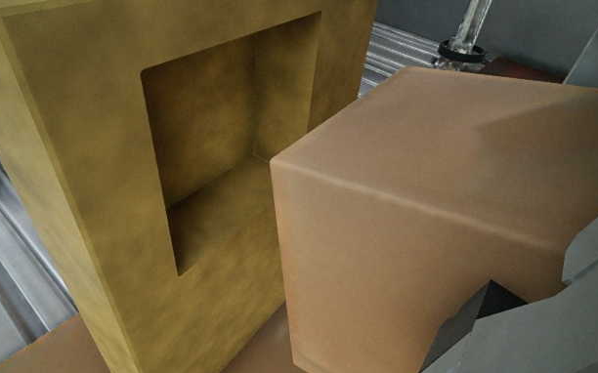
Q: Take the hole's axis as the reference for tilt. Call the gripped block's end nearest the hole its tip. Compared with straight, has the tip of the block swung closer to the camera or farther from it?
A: farther
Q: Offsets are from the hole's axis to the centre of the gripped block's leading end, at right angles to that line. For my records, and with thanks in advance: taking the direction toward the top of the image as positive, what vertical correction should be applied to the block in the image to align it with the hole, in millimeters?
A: +3 mm
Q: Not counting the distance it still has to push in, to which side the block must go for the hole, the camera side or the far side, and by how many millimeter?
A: To the camera side, 2 mm.
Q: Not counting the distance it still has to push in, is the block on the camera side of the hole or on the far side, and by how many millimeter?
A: On the far side, 2 mm.
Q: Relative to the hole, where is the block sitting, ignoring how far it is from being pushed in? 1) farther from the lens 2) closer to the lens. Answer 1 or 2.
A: 1
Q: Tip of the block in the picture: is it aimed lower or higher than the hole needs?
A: lower
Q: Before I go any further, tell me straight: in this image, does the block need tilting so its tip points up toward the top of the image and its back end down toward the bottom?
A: Yes
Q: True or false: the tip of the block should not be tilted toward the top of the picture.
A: False
